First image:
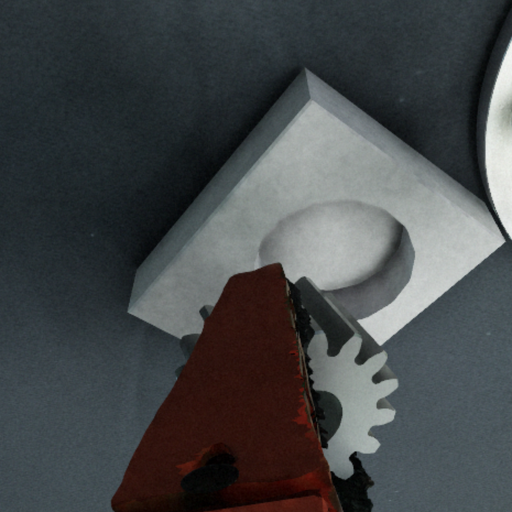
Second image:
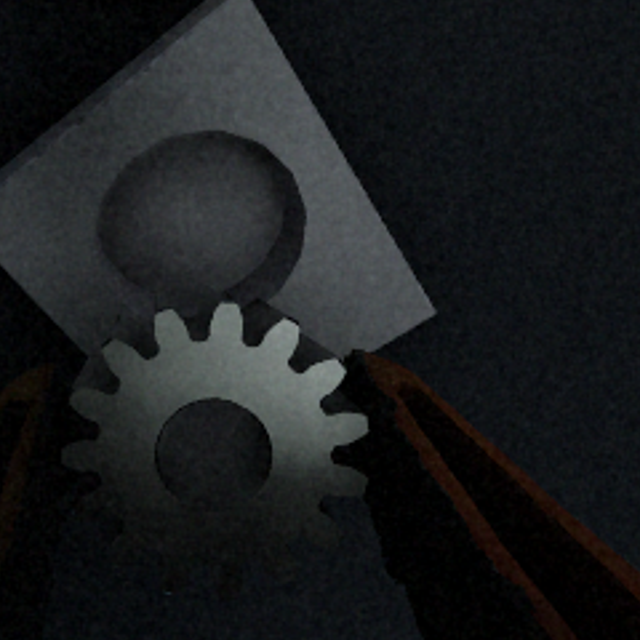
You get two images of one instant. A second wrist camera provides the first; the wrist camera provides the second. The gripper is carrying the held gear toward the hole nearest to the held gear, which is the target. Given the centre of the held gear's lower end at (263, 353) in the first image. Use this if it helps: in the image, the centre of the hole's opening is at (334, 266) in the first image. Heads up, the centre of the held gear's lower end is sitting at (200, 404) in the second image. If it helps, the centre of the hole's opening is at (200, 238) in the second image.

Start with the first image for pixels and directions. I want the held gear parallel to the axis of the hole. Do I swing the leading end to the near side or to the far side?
near side

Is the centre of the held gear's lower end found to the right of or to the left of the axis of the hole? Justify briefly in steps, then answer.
Leading end at (263, 353), hole at (334, 266)
Gap along the axis ≈ 30.1 mm
Pushed straight in, it lands at (261, 272)
Its miss has a component of 73.4 px left
Scale that way ≈ 3.68 px/mm
Offset = 73.4 / 3.68 = 19.9 mm
Answer: left

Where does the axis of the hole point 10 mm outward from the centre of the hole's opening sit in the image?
(338, 290)

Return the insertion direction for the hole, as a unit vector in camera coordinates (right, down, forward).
[-0.02, -0.58, 0.81]

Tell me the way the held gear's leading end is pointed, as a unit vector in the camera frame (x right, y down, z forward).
[-0.35, -0.39, 0.85]

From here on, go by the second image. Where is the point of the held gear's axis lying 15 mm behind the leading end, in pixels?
(206, 431)

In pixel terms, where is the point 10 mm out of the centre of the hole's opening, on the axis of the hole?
(208, 257)

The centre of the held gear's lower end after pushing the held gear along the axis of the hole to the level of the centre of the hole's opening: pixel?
(179, 322)
